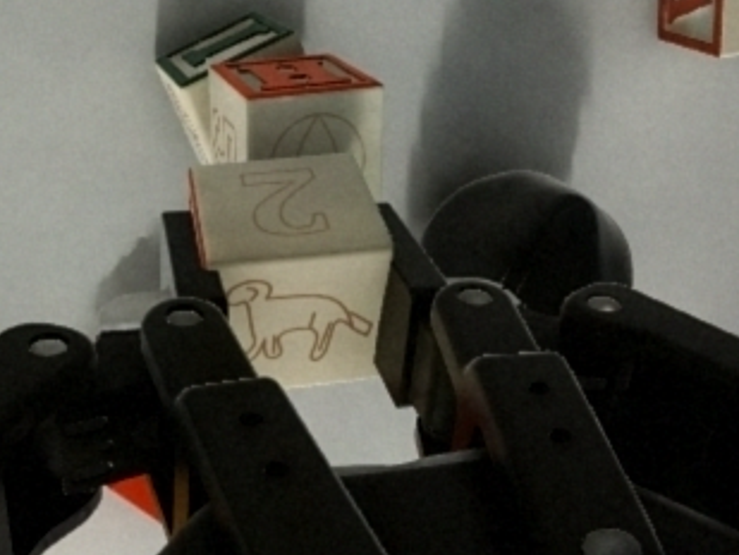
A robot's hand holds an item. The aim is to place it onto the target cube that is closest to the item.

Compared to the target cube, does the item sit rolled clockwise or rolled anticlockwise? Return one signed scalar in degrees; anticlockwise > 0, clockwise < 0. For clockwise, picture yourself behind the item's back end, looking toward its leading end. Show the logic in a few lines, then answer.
Across its leading end, its midline runs from x=189, y=230 to x=349, y=216
Matched to the target cube, that would run from x=189, y=228 to x=349, y=218
So it's rolled about 2° anticlockwise
So: 2

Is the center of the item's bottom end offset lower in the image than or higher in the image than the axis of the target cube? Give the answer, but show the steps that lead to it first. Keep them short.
Leading end at x=270, y=223, target cube at x=318, y=164
Gap along the axis ≈ 8.9 mm
Pushed straight on, it lands at x=256, y=207
Its miss has a component of 38.1 px toward the bottom of the picture
Scale that way ≈ 4.73 px/mm
Offset = 38.1 / 4.73 = 8.1 mm
So: Lower

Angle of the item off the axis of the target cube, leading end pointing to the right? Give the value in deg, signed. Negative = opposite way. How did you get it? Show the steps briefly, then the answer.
Leading end at x=270, y=223
30 mm back along its center line: x=299, y=324
If it were straight, that would be at x=326, y=290
The difference has a component of 23.0 px to the left
At about 5.77 px/mm, that's 23.0 / 5.77 = 4.0 mm
Its back end leans asin(4.0 / 30) = 8° that way, so its leading end points to the right
So: 8

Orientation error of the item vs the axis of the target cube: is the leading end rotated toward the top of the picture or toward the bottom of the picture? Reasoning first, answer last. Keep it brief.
Leading end at x=270, y=223
30 mm back along its center line: x=299, y=324
If it were straight, that would be at x=326, y=290
The difference has a component of 33.4 px toward the bottom of the picture
At about 5.45 px/mm, that's 33.4 / 5.45 = 6.1 mm
Its back end leans asin(6.1 / 30) = 12° that way, so its leading end points toward the top of the picture
So: Up

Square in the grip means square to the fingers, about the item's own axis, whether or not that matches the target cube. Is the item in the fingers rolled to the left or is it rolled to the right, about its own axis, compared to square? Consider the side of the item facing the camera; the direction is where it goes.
Left

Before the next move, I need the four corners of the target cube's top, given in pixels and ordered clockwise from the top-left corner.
x=245, y=97, x=387, y=82, x=382, y=225, x=247, y=245

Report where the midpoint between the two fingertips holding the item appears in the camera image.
x=274, y=257

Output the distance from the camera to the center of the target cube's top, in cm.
19.0 cm

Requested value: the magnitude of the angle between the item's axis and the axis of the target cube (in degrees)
14 degrees
